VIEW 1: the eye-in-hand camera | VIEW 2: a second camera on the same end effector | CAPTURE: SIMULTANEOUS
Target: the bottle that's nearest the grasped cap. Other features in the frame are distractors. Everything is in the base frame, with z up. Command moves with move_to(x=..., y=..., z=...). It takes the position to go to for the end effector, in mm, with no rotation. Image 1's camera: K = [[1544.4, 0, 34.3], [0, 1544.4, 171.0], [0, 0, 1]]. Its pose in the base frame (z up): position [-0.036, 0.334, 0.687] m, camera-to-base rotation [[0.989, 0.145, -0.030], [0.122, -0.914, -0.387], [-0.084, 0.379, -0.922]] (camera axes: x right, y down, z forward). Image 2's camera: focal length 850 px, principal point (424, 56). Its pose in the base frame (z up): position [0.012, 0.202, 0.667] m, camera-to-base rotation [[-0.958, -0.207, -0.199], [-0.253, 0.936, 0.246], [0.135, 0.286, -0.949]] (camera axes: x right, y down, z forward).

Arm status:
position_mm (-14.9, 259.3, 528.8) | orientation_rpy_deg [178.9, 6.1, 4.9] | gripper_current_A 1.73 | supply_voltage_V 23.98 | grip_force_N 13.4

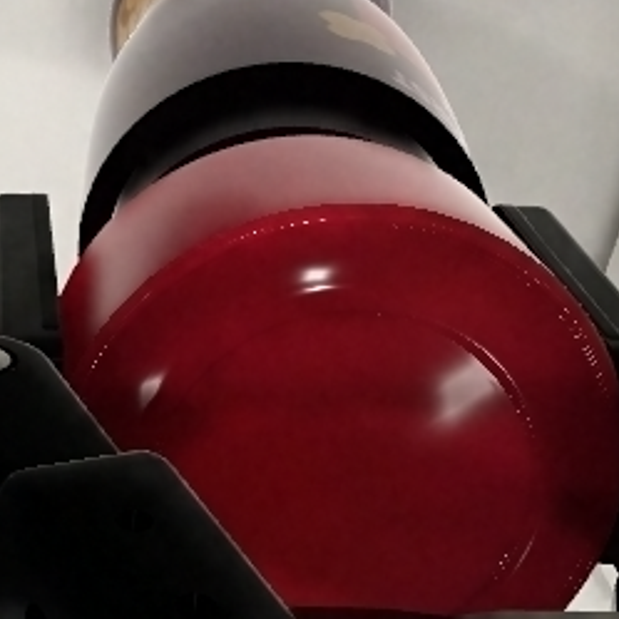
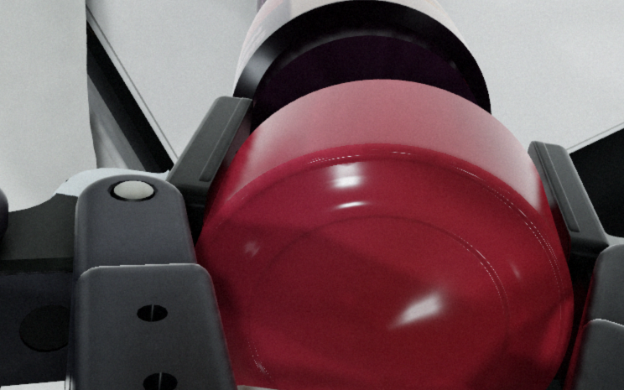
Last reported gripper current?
1.73 A
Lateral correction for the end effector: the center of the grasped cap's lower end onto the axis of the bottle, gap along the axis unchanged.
move_to(x=-13.3, y=256.3, z=528.8)
